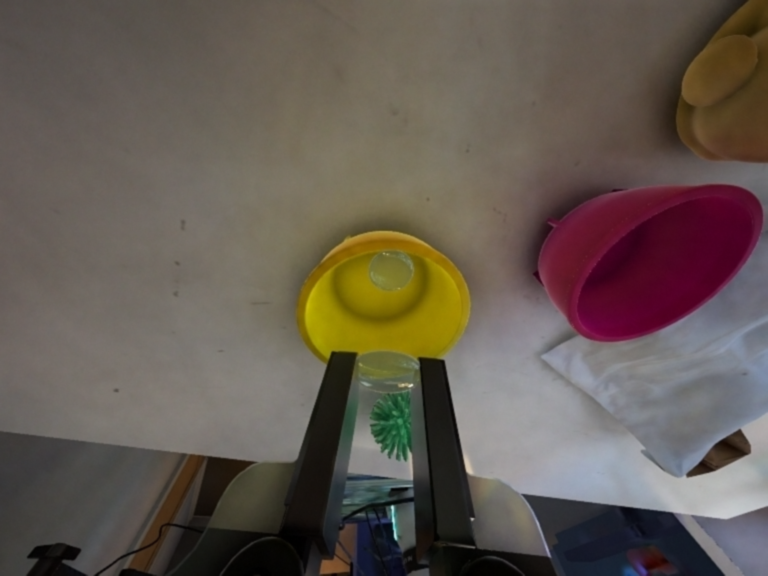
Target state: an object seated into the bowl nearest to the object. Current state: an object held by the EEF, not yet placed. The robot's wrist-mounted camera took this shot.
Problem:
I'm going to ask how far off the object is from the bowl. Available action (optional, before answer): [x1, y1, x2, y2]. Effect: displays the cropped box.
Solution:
[310, 170, 570, 430]
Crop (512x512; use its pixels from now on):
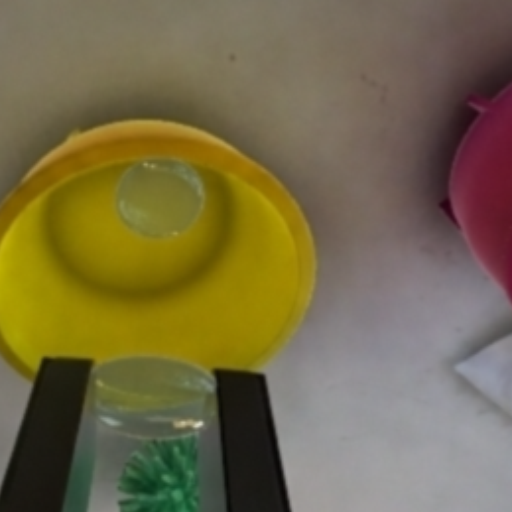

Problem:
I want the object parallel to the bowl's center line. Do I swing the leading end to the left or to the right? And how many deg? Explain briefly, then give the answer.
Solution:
Leading end at [152, 377]
10 mm back along its center line: [148, 448]
If it were straight, that would be at [159, 437]
The difference has a component of 13.0 px to the left
At about 7.47 px/mm, that's 13.0 / 7.47 = 1.7 mm
Its tail end leans asin(1.7 / 10) = 10° that way, so its leading end points to the right
Final answer: Left, 10°

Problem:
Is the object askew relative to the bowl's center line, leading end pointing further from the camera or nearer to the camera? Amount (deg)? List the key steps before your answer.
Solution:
If it were straight, the object would be seen about 49° from end-on
It's seen about 68° from end-on
Its tail end leans 68 - 49 = 19° further from the camera, so its leading end points nearer to the camera
Final answer: Nearer, 19°

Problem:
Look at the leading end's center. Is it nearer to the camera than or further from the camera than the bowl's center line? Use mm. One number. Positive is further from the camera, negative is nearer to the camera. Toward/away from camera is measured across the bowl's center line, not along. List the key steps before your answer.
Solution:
Leading end at [152, 377], bowl at [148, 301]
Gap along the axis ≈ 15.0 mm
Pushed straight in, it lands at [145, 311]
Its miss has a component of 9.4 px further from the camera
Scale that way ≈ 4.36 px/mm
Offset = 9.4 / 4.36 = 2.2 mm
Final answer: 2.2

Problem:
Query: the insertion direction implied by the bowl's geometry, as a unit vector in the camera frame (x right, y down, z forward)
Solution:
[-0.08, -0.52, 0.85]

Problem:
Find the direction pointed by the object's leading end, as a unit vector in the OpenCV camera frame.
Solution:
[0.07, -0.77, 0.63]

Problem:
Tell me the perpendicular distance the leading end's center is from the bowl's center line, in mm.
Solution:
2.3 mm
